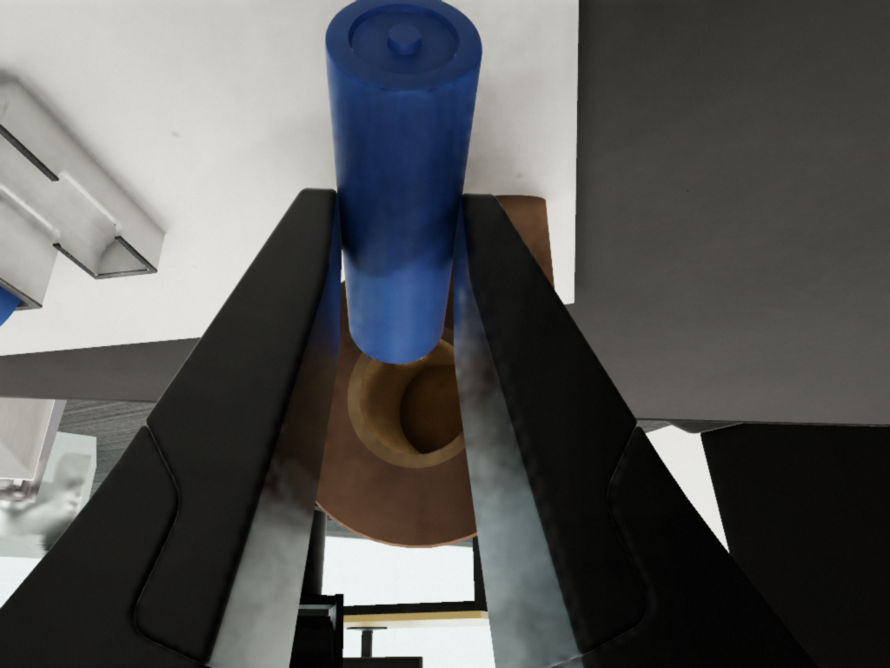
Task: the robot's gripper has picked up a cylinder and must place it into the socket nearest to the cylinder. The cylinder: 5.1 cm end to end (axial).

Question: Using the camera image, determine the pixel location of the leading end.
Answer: [396, 326]
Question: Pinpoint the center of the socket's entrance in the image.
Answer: [416, 393]
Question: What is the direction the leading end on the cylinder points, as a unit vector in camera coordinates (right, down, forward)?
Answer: [-0.08, 0.52, 0.85]
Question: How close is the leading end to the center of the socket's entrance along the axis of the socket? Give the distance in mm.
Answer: Unclear when looking along the axis: roughly 3 to 15 mm. A look from the side would settle it.
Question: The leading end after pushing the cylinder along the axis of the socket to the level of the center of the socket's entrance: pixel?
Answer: [414, 342]
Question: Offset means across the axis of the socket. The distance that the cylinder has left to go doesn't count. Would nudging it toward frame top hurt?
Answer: Yes
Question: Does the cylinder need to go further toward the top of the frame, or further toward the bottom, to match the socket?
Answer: Further toward the bottom
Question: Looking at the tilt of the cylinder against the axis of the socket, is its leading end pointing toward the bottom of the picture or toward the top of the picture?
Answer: Down
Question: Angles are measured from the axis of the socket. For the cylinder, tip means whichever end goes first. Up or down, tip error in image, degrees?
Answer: Down 19°
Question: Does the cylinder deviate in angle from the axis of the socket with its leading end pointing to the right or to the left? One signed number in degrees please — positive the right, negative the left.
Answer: -14
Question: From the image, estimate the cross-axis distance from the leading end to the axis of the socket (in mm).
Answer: 9.1
